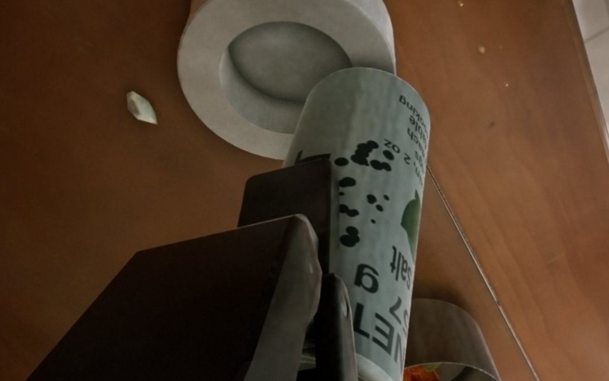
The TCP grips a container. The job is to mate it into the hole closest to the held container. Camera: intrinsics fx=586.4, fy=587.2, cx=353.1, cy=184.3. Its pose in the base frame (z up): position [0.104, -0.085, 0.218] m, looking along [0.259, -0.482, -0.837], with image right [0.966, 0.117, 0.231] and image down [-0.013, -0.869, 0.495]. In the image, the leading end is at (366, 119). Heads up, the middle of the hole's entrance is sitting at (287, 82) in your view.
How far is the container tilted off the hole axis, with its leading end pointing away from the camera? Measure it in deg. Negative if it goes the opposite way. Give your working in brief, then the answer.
If it were straight, the container would be seen about 39° from end-on
It's seen about 39° from end-on
Its rear end leans 39 - 39 = 0°
Answer: 0

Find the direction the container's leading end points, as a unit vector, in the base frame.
[0.35, 0.28, -0.90]

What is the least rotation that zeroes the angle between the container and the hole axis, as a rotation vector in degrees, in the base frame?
[0, 9, 3]

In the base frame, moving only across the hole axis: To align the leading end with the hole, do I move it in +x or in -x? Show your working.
Move right ≈ -25.9 mm, along [0.98, 0.05, 0.21]
Move away from the camera ≈ -9.6 mm, along [0.10, -0.96, -0.27]
x: -25.9 × 0.98 + -9.6 × 0.1 = -26.3 mm
Answer: -x

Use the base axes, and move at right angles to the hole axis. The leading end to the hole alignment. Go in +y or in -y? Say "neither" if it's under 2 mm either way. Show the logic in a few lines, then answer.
Move right ≈ -25.9 mm, along [0.98, 0.05, 0.21]
Move away from the camera ≈ -9.6 mm, along [0.10, -0.96, -0.27]
y: -25.9 × 0.05 + -9.6 × -0.96 = 7.9 mm
Answer: +y

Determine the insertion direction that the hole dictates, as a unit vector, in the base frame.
[0.19, 0.28, -0.94]

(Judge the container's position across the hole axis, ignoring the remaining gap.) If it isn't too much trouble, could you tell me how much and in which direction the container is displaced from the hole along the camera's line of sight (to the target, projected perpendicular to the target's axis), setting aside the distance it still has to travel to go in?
9.6 mm away from the camera

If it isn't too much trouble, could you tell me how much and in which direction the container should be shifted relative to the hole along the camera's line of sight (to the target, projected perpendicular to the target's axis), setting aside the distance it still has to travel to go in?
9.6 mm toward the camera
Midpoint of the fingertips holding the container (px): (318, 238)
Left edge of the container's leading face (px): (305, 109)
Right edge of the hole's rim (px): (355, 86)
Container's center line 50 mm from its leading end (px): (339, 235)
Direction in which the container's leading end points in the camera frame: [0.16, -0.69, 0.71]
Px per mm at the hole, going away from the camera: 2.6
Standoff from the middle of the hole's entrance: 4.6 mm
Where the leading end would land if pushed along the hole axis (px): (366, 111)
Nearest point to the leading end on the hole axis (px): (286, 90)
